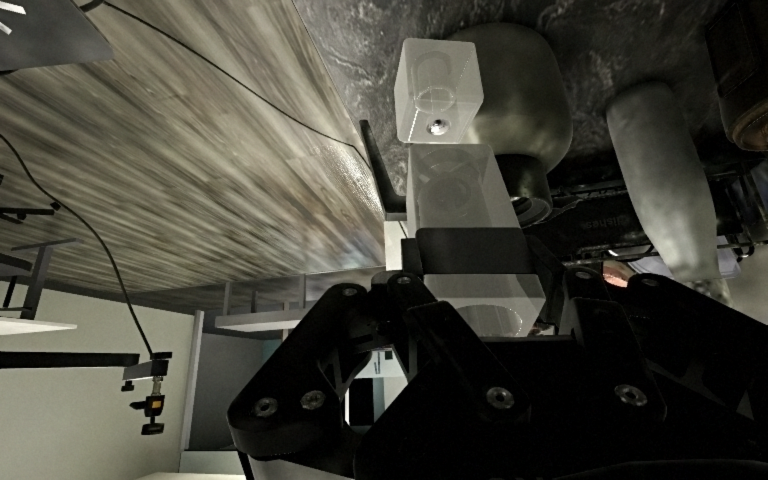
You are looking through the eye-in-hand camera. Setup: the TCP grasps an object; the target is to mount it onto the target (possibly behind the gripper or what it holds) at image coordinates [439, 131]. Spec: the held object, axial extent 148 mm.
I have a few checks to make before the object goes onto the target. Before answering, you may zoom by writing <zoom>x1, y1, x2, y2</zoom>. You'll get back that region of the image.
<zoom>370, 70, 550, 250</zoom>
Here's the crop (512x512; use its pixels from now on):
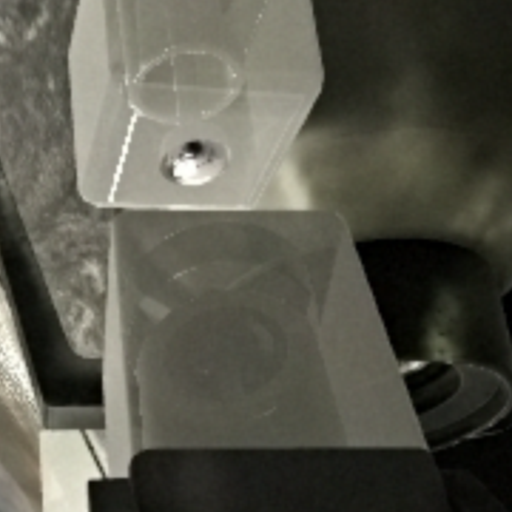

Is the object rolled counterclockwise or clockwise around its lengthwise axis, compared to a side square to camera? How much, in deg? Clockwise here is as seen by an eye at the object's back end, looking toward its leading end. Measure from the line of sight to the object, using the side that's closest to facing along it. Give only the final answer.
clockwise, 15°

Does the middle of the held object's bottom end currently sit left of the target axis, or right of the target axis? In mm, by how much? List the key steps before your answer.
Leading end at (215, 303), target at (196, 174)
Gap along the axis ≈ 33.5 mm
Pushed straight on, it lands at (199, 172)
Its miss has a component of 3.0 px right
Scale that way ≈ 4.49 px/mm
Offset = 3.0 / 4.49 = 0.7 mm
Answer: right, 0.7 mm

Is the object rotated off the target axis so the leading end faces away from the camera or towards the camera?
away

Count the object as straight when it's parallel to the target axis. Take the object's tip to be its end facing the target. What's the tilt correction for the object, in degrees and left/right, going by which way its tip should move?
2° right

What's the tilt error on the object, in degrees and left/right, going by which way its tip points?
2° left
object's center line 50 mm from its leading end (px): (247, 470)
